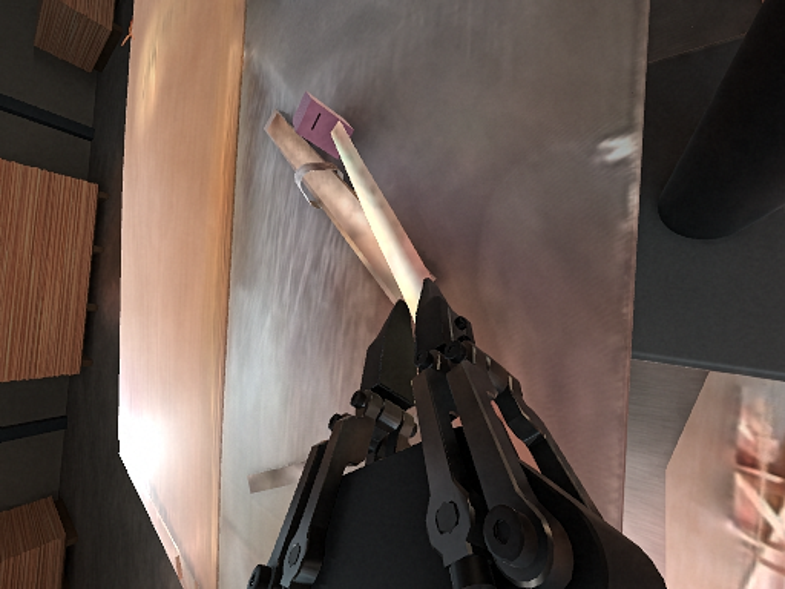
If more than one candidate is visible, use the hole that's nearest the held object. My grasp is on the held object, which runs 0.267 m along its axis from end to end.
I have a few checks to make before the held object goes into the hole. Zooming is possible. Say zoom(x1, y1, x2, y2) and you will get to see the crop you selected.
zoom(260, 40, 420, 200)
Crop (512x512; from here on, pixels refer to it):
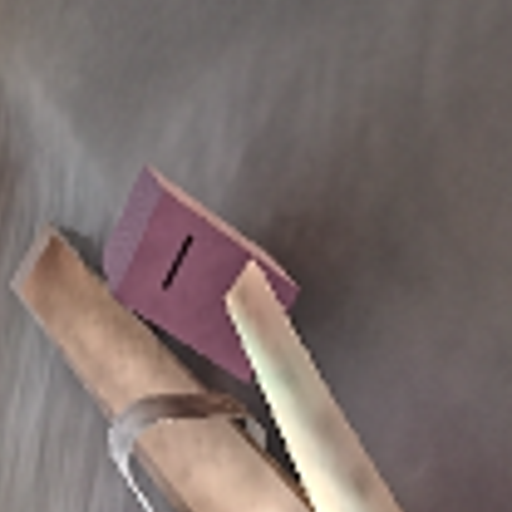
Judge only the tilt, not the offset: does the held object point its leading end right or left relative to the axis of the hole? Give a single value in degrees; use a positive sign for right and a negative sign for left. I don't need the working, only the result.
-5
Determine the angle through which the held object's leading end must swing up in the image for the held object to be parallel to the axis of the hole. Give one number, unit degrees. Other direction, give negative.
-19
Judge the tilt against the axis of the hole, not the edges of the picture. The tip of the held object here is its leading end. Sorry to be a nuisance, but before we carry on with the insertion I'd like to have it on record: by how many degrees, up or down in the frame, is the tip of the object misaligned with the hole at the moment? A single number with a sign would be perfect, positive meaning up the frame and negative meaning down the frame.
+19°
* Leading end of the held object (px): (238, 279)
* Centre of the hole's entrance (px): (177, 262)
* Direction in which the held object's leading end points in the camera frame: [-0.37, -0.82, 0.44]
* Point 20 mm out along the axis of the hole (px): (186, 279)
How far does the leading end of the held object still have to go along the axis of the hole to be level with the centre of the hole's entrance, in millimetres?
Can't tell exactly from nearly end-on: roughly 11 to 41 mm. A look from the side would settle it.
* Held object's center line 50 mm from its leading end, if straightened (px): (279, 331)
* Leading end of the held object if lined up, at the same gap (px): (188, 282)
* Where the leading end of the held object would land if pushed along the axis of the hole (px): (223, 259)
